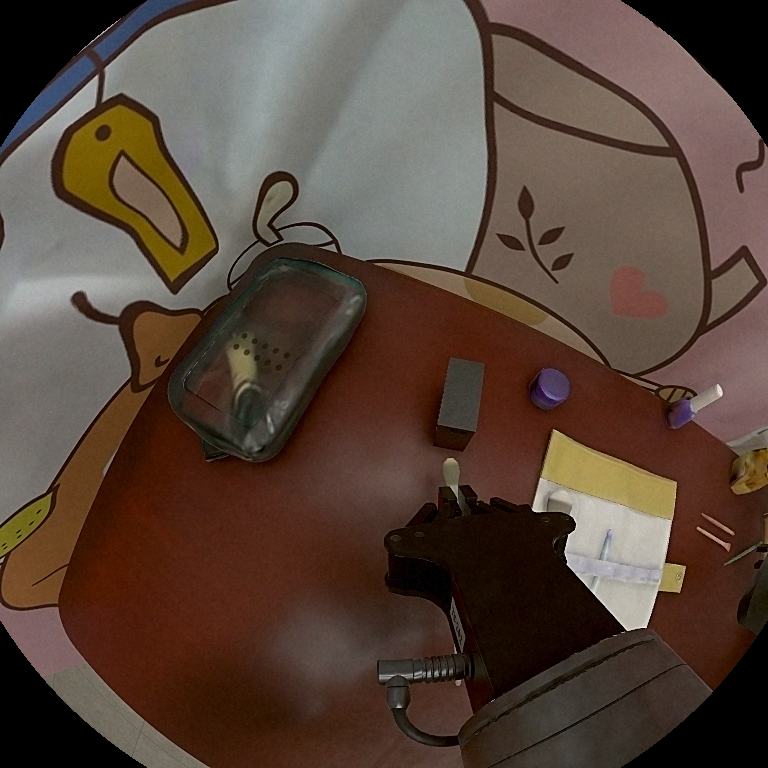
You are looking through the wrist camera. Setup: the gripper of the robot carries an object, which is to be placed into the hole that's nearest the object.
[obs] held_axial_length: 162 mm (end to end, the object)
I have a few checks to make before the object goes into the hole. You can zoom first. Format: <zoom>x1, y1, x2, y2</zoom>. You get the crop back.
<zoom>400, 400, 510, 510</zoom>
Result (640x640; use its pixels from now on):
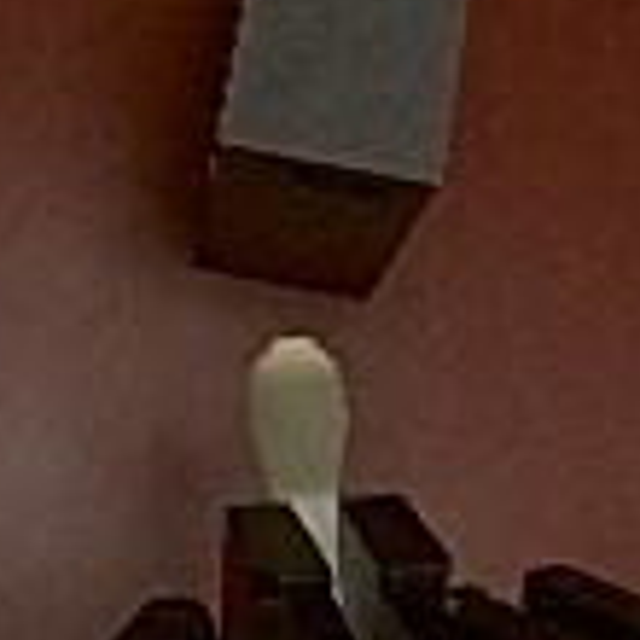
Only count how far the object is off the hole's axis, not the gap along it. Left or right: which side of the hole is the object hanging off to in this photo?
left
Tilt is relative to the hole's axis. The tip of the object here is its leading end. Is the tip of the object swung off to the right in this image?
No.
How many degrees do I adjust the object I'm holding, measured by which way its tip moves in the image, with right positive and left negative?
16°
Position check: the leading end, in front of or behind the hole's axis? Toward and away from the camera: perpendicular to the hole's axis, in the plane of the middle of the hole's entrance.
in front
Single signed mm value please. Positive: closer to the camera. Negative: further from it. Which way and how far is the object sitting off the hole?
3.7
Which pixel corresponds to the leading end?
(291, 340)
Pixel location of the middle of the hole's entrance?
(339, 185)
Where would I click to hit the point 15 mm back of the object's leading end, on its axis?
(302, 473)
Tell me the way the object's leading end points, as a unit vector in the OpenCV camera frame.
[-0.03, -0.92, 0.39]
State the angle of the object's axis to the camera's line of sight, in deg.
81
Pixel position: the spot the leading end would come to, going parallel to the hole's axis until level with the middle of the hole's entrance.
(323, 172)
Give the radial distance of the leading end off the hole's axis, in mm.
4.2
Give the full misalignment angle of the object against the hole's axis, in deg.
16
